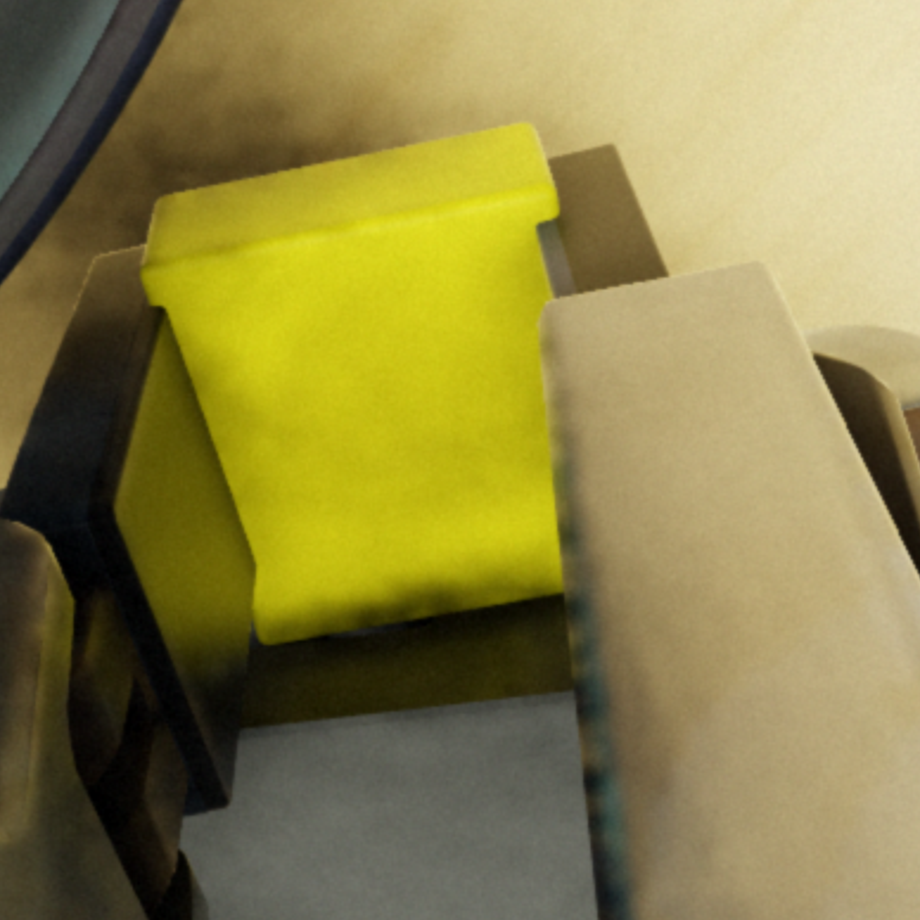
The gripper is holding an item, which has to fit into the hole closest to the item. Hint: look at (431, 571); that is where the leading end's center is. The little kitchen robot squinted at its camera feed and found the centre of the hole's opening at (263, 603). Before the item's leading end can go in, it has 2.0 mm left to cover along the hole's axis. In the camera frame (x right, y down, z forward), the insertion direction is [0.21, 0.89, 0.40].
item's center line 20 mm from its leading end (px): (379, 347)
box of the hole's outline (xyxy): [63, 537, 451, 673]
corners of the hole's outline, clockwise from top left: (120, 583), (451, 537), (431, 626), (63, 673)
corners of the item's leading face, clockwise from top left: (264, 555), (591, 495), (616, 588), (259, 652)
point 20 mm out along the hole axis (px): (199, 374)
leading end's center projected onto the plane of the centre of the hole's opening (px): (436, 594)
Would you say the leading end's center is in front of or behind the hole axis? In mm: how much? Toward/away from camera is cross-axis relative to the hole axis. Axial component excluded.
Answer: 6.4 mm in front
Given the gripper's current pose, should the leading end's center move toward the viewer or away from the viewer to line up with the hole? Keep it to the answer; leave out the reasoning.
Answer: away
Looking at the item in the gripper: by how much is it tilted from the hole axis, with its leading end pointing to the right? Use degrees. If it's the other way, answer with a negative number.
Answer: 0.7
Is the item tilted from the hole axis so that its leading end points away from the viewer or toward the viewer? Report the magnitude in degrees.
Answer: 10.8° away
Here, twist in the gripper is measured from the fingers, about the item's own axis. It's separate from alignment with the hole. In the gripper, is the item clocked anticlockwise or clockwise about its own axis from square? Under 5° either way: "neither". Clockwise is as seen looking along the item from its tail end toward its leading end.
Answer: neither
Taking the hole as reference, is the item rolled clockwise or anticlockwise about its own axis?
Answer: anticlockwise
